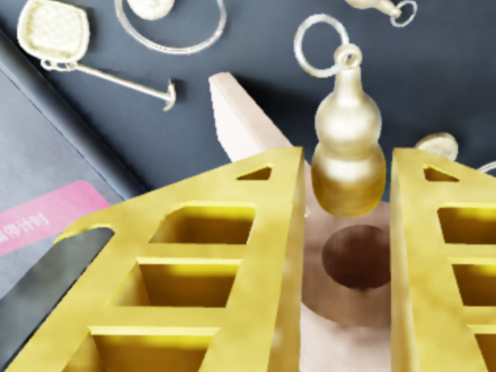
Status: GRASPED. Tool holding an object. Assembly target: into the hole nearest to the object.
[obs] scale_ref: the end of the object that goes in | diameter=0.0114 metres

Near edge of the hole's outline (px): [362, 290]
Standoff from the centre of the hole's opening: 2.2 cm
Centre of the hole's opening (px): [362, 255]
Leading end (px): [348, 197]

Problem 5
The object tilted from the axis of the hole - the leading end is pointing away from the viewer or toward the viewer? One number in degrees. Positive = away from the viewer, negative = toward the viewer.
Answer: -1
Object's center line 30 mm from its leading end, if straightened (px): [347, 29]
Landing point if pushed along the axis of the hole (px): [349, 290]

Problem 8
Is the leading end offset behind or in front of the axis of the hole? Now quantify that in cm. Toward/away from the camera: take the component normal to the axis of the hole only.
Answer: In front, 0.8 cm

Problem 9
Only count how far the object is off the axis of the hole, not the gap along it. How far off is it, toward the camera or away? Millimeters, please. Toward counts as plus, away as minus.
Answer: +8 mm
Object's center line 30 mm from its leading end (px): [347, 26]
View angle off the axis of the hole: 40°
